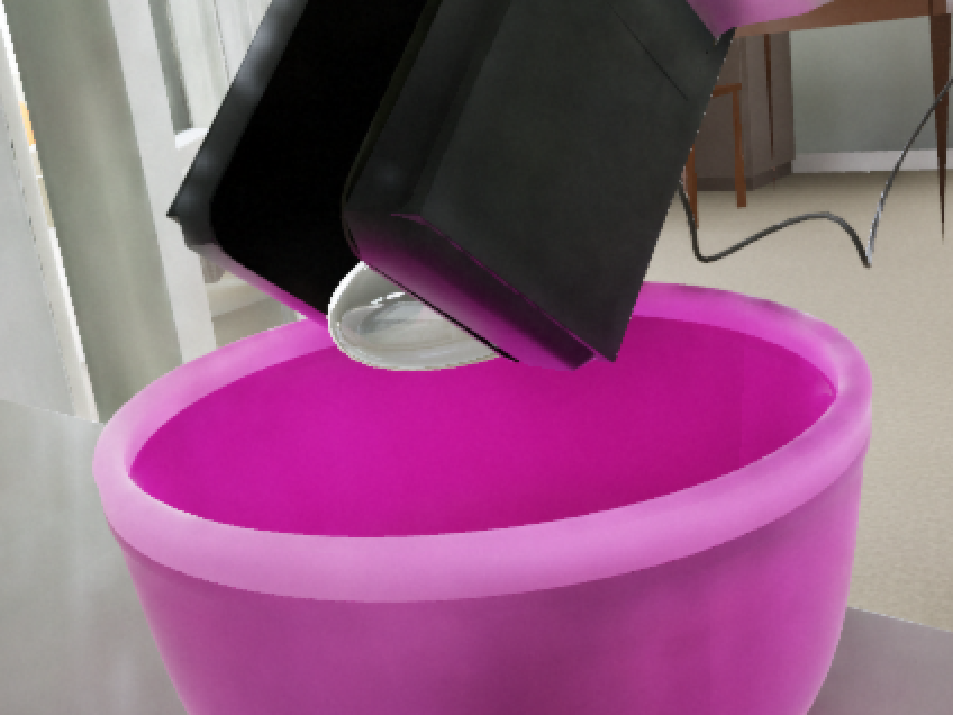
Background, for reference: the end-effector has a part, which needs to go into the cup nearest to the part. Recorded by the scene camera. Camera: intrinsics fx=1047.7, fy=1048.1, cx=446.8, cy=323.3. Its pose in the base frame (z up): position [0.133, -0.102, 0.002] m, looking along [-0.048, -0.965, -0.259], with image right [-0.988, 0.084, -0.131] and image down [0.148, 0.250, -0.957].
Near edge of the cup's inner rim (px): (495, 529)
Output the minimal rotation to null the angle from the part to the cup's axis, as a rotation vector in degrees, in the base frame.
[2, -3, 0]
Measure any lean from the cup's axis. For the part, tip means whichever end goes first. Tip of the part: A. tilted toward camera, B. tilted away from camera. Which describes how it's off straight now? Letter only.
B
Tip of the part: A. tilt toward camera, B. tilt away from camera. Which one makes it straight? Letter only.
A
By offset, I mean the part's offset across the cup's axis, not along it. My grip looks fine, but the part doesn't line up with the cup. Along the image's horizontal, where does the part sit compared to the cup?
To the left of it.
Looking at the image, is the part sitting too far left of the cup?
Yes
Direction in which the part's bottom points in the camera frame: [0.19, 0.94, 0.29]
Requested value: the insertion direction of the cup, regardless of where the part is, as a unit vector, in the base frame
[0.00, 0.00, -1.00]
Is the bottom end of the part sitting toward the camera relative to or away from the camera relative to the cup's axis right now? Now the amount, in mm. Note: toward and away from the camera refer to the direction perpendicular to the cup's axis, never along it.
Toward, 0.1 mm
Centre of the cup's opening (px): (473, 374)
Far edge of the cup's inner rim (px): (461, 294)
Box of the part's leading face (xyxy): [344, 297, 577, 382]
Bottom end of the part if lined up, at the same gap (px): (468, 334)
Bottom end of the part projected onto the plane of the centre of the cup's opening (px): (464, 376)
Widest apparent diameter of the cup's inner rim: 722 px
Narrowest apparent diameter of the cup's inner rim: 232 px
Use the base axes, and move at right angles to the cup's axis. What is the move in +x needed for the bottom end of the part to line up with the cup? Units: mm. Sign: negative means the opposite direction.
-0.7
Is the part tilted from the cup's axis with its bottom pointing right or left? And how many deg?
Right, 3.2 deg
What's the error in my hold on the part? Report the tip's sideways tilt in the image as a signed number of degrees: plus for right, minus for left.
3.2°
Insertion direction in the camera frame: [0.13, 0.96, 0.26]
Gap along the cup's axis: 3.3 mm
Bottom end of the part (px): (459, 336)
